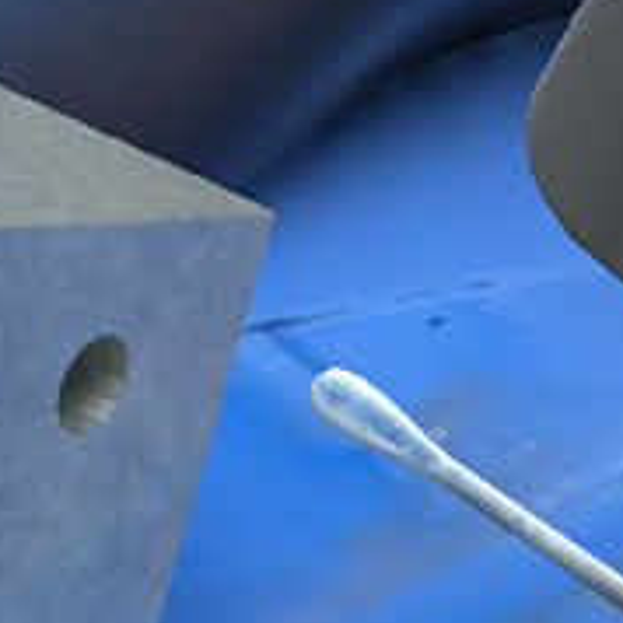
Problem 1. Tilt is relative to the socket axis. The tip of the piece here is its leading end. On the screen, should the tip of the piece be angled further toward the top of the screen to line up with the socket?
No
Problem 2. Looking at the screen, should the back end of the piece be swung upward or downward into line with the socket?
upward
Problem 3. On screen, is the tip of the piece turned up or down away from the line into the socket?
up
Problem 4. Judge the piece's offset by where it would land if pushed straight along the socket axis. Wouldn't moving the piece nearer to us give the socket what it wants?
No
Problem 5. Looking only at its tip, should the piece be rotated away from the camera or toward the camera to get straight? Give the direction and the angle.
Toward the camera, 8°
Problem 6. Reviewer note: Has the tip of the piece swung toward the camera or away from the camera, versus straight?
The tip has swung 8° away from the camera.
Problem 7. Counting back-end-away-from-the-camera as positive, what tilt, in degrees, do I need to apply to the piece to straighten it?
8 degrees
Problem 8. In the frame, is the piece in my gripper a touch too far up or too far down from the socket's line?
up
